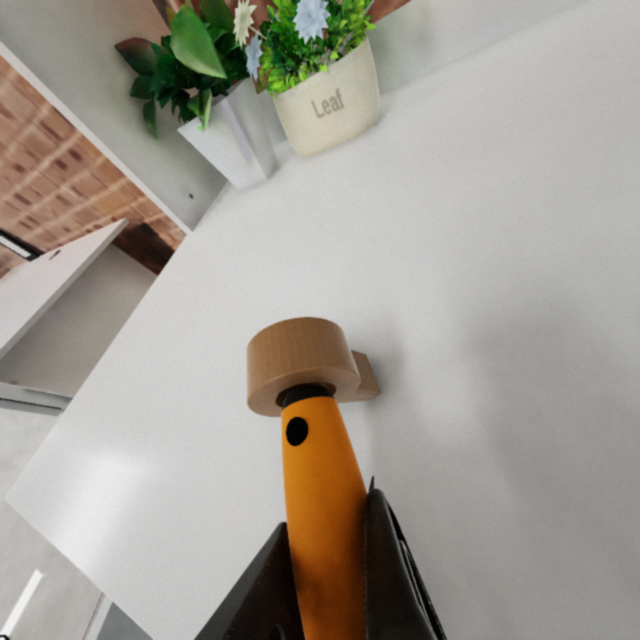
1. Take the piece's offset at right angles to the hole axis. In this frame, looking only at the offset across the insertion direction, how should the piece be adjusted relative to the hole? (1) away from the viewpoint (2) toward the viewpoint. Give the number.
1

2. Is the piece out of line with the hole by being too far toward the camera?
Yes

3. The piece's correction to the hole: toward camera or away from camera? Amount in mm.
Away from camera, 7.4 mm.
